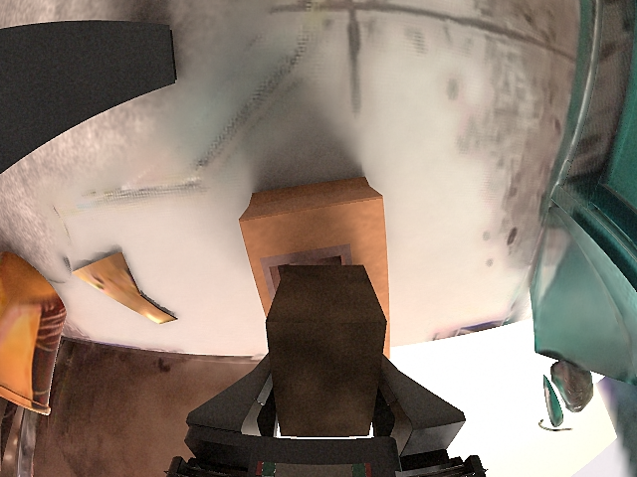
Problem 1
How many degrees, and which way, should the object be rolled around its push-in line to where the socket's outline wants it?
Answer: 9° counterclockwise.
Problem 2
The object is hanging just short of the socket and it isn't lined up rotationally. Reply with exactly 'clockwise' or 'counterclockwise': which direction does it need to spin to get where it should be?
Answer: counterclockwise
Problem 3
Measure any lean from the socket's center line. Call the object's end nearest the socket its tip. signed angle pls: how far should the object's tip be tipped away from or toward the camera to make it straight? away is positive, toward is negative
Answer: -7°
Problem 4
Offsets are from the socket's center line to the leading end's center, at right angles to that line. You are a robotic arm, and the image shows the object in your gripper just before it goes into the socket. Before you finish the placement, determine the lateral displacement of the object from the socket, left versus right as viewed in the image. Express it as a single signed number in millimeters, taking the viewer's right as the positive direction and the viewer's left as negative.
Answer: +5.5 mm
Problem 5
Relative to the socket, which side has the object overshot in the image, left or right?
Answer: Right
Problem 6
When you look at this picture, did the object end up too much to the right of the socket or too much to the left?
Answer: right
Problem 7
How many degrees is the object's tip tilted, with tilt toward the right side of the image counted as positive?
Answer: 3°
